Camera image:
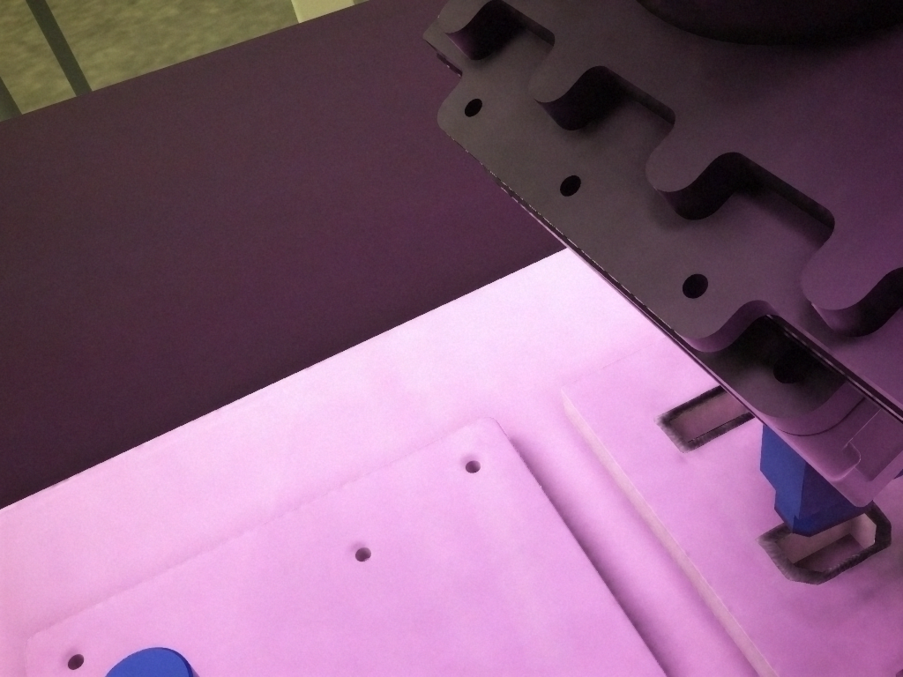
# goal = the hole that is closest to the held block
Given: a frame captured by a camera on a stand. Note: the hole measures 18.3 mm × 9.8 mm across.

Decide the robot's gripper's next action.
Roll the held block 4° counterclockwise, as seen from its tail end. Move the held block 1 mm right and 2 mm farther from the camera. Then push it straight in.

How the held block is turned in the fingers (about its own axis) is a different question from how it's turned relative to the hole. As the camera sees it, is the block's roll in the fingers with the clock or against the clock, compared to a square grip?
with the clock

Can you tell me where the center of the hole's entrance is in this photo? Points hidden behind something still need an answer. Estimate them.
(831, 539)

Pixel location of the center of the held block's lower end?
(826, 507)

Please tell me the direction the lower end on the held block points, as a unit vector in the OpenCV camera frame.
[0.16, 0.70, 0.70]

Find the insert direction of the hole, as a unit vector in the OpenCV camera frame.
[0.20, 0.69, 0.70]

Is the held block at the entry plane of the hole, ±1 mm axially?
no

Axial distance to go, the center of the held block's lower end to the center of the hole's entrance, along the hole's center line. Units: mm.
12 mm

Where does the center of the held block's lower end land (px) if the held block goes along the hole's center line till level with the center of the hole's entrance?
(823, 544)

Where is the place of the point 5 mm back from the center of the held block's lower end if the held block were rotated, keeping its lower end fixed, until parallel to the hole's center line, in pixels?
(828, 491)

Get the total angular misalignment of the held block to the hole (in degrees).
2

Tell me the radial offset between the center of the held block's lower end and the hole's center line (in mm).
2
